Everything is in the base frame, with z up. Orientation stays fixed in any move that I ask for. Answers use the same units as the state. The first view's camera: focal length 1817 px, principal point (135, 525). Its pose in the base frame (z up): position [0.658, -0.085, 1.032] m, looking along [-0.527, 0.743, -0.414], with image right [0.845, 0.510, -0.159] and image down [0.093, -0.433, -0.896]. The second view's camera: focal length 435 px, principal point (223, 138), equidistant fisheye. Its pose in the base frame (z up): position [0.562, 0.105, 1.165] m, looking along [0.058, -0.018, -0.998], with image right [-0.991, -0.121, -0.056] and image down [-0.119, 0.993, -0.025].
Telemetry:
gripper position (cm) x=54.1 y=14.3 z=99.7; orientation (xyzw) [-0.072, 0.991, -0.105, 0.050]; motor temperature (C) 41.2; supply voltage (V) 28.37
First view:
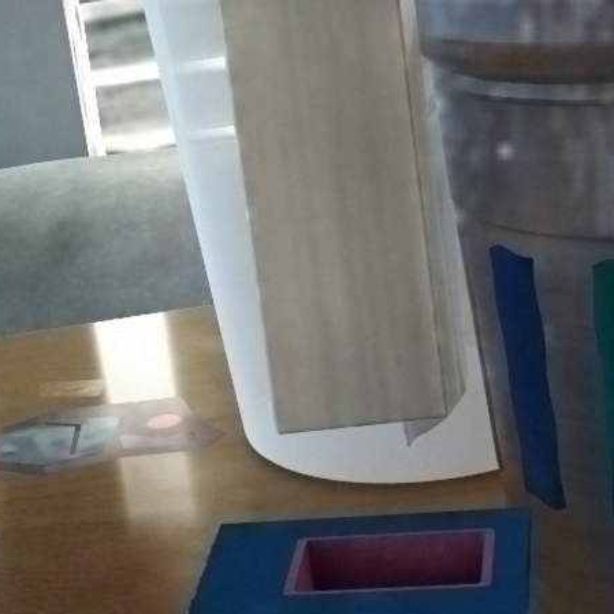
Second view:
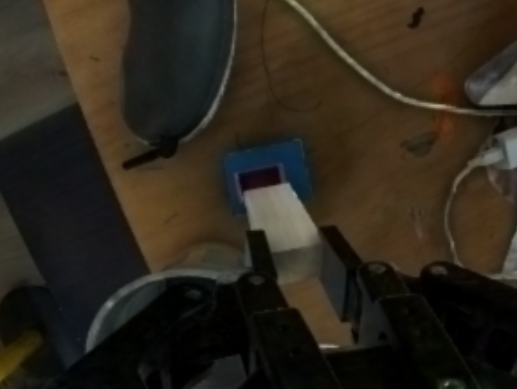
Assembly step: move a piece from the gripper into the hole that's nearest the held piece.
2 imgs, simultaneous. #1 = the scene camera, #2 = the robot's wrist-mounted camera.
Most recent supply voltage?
28.37 V
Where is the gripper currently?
x=54.1 y=14.3 z=99.7
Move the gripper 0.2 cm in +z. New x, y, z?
x=54.1 y=14.3 z=99.9
